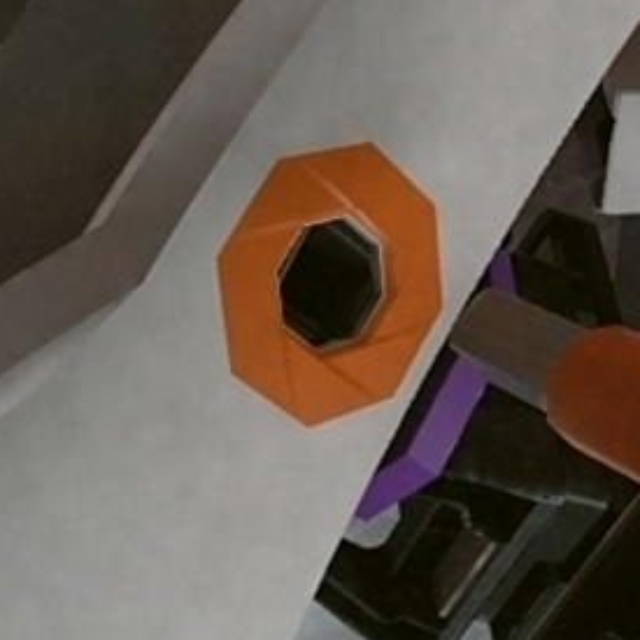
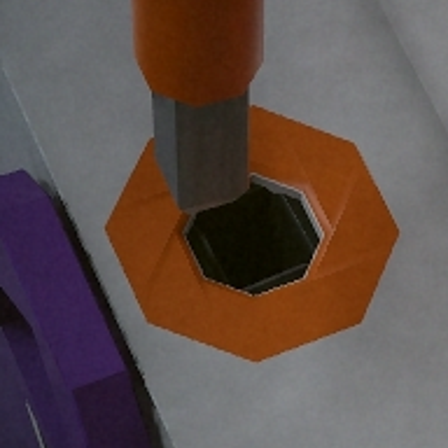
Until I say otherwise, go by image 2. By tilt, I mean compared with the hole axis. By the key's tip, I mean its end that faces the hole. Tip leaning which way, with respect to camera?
Toward the camera.
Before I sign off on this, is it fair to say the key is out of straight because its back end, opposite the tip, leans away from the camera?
Yes
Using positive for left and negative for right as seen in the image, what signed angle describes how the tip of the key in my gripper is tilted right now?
-3°
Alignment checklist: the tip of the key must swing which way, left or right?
left
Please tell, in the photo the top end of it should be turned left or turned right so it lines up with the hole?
right
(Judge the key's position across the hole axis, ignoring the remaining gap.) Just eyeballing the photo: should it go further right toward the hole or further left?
It should go further right.
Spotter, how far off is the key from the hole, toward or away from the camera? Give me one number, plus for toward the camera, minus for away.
+4.9 mm
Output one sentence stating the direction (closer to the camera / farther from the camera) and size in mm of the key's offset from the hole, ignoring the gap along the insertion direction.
The key is 4.9 mm closer to the camera.
